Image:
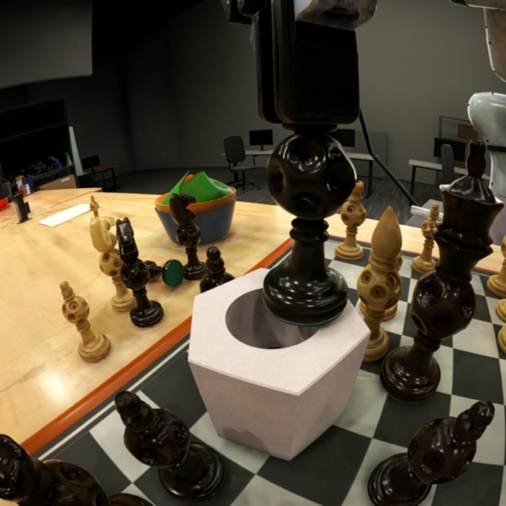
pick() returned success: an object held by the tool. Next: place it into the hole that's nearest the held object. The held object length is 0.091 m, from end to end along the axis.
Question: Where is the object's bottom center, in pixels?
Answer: [305, 298]

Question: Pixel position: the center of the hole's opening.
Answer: [274, 313]

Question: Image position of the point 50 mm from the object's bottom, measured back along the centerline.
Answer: [311, 161]

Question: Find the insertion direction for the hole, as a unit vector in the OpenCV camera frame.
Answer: [0.07, 0.89, 0.44]

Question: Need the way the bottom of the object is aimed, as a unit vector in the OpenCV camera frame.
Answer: [0.05, 0.89, 0.45]

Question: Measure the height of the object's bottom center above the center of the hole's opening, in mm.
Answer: 2 mm

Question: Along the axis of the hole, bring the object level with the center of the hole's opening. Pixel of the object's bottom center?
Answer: [305, 304]

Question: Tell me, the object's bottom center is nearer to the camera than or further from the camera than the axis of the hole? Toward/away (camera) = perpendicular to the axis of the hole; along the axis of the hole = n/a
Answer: Further

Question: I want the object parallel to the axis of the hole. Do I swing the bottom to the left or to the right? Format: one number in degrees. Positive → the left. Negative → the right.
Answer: -1

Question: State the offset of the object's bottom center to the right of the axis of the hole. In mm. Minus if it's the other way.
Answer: 11

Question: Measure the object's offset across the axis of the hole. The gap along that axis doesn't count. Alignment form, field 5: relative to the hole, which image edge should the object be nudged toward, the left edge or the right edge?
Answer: Left edge

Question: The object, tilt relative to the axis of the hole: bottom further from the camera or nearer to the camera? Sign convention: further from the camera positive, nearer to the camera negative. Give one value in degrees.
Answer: 0

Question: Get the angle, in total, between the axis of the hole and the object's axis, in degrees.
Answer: 1°
